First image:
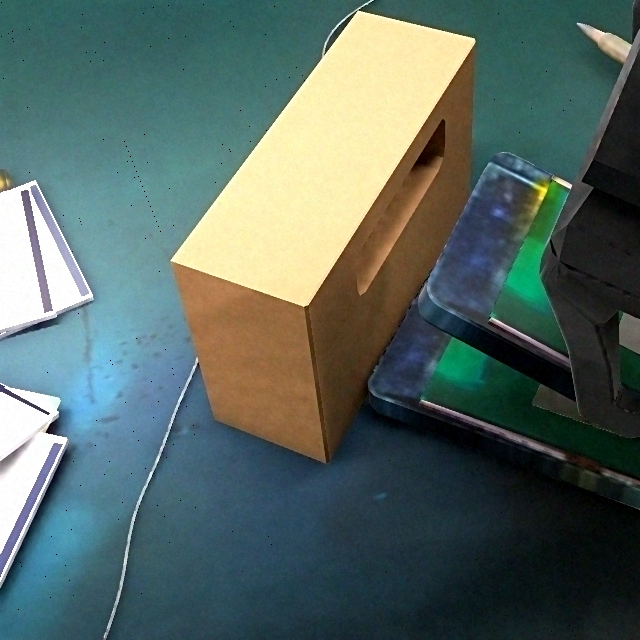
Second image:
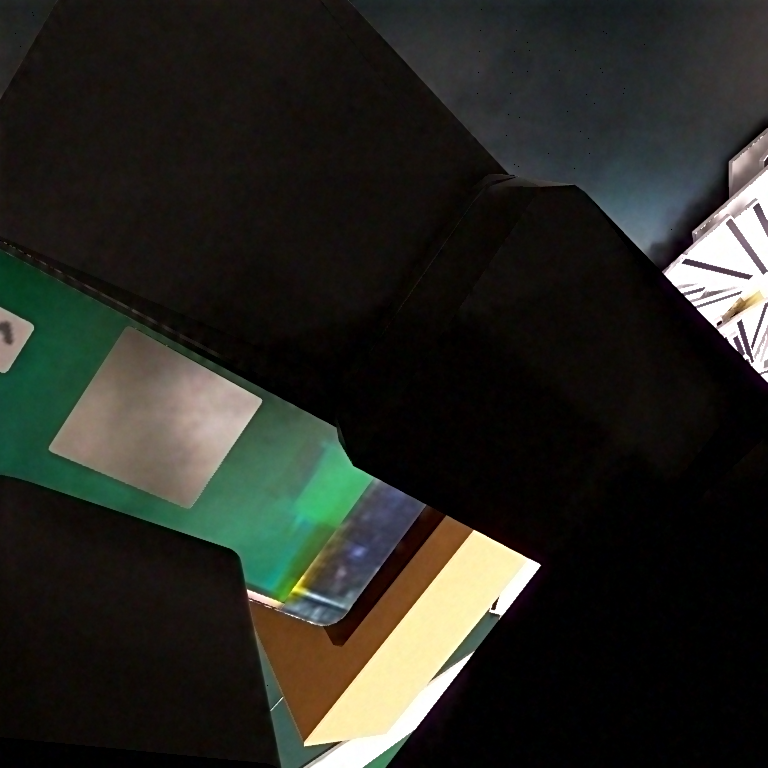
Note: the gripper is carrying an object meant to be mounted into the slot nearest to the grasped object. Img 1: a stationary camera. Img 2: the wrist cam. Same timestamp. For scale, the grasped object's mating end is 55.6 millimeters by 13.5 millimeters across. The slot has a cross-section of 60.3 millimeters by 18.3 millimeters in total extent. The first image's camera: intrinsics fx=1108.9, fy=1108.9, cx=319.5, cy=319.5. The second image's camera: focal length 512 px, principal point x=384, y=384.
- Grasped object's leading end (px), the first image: x=454, y=227
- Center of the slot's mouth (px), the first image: x=403, y=205
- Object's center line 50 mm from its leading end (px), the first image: x=626, y=318
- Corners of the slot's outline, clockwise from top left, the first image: x=445, y=113, x=444, y=160, x=358, y=303, x=355, y=258
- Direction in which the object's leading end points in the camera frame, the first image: [-0.88, -0.47, 0.04]
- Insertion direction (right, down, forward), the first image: [-0.89, -0.31, 0.33]
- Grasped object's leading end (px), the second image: x=394, y=528
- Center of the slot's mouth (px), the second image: x=384, y=548
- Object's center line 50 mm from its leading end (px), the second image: x=210, y=435
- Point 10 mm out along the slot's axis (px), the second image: x=363, y=542
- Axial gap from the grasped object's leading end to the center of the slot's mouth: 20.7 mm
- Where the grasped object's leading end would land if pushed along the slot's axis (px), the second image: x=438, y=543
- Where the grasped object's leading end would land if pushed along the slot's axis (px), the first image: x=381, y=205
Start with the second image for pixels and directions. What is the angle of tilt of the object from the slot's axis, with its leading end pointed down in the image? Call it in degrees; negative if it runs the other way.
7
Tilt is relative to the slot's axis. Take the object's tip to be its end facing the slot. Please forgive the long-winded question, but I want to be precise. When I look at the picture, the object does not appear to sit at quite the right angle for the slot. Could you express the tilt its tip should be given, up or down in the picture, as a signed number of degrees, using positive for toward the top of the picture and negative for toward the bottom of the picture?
+7°
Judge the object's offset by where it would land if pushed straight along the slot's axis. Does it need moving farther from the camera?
Yes.
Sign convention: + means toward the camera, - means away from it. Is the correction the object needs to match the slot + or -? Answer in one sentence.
The correction is -.
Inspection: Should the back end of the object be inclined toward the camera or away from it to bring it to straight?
The back end should be inclined 18° toward the camera.
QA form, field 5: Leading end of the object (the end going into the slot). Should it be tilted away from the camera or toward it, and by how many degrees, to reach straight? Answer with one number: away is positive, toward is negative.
18°
